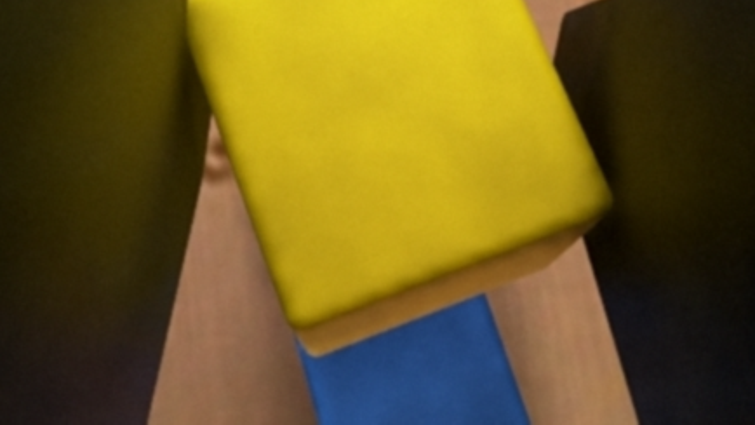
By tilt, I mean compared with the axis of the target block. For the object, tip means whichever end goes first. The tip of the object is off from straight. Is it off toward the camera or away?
away
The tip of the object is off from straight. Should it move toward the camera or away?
toward
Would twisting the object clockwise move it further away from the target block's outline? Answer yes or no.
No
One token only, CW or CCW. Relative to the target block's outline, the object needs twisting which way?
CW
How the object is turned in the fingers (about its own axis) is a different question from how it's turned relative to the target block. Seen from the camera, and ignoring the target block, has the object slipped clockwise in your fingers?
No
